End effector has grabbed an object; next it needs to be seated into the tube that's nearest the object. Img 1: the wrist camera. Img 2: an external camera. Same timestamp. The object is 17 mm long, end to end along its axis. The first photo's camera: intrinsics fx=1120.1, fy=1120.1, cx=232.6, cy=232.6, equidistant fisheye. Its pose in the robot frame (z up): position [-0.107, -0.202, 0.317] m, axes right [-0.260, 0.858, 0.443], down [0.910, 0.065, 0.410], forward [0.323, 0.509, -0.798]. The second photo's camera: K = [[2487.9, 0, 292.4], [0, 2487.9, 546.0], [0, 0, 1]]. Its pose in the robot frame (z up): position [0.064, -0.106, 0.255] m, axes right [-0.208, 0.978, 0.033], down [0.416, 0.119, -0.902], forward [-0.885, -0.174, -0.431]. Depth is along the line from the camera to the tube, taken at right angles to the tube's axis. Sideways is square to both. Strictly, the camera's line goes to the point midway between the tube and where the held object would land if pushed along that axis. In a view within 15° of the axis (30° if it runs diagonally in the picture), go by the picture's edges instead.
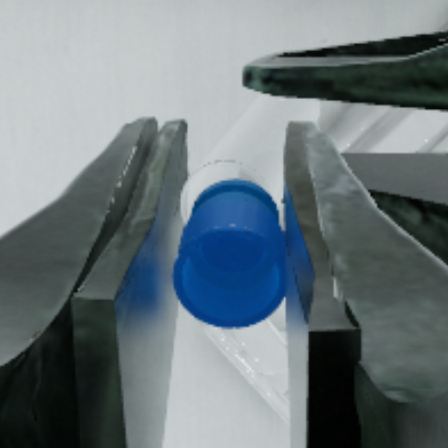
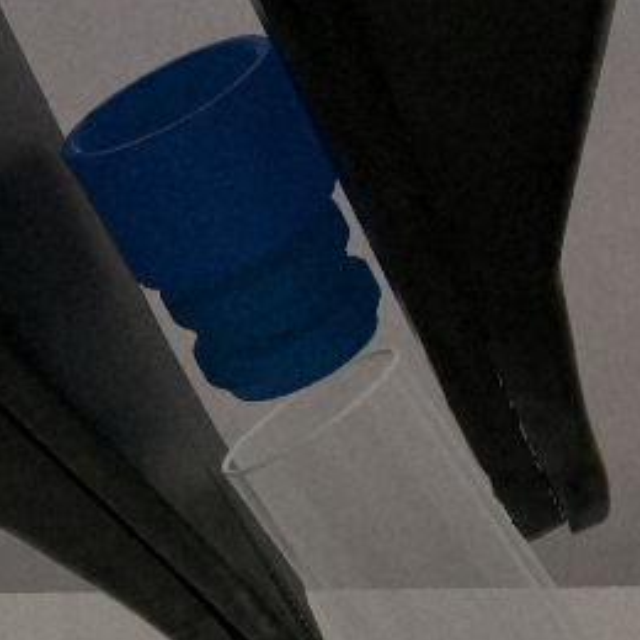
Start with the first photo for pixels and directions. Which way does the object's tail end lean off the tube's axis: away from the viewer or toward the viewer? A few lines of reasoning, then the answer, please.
Leading end at (235, 214)
10 mm back along its center line: (232, 252)
If it were straight, that would be at (221, 237)
The difference has a component of 7.1 px away from the viewer
At about 8.1 px/mm, that's 7.1 / 8.1 = 0.9 mm
Its tail end leans asin(0.9 / 10) = 5° that way, so its leading end points toward the viewer
Final answer: Away
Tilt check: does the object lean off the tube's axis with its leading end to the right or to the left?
Left
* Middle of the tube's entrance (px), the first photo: (226, 206)
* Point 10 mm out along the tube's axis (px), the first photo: (212, 229)
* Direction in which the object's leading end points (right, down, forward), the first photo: [0.04, -0.45, 0.89]
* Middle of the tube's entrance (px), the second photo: (308, 409)
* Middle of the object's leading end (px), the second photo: (304, 354)
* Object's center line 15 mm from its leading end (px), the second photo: (180, 123)
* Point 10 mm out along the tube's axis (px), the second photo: (207, 264)
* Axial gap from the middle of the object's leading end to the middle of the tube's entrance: 2.8 mm
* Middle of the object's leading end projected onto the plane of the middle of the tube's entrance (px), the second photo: (331, 394)
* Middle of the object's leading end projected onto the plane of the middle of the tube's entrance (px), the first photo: (238, 208)
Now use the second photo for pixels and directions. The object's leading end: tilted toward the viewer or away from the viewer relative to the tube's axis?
Away
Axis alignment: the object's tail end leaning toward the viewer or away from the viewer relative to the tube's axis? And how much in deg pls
Toward, 11 deg
